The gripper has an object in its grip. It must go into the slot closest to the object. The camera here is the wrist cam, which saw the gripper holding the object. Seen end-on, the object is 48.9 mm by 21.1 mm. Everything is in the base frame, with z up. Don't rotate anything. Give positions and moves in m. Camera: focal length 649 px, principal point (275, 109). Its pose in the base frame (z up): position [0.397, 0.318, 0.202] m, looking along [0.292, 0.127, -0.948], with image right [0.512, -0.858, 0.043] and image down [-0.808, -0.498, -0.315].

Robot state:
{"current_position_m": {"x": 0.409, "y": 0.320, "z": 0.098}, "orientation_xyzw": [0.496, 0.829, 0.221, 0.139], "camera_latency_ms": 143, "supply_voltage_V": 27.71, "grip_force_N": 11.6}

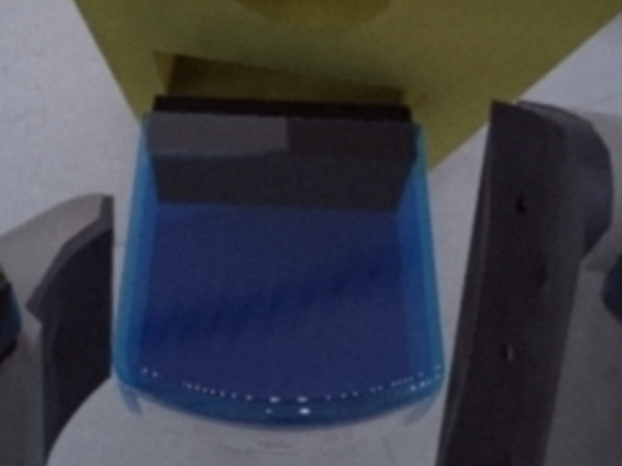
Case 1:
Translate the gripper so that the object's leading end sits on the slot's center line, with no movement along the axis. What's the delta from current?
{"x": 0.000, "y": 0.000, "z": -0.003}
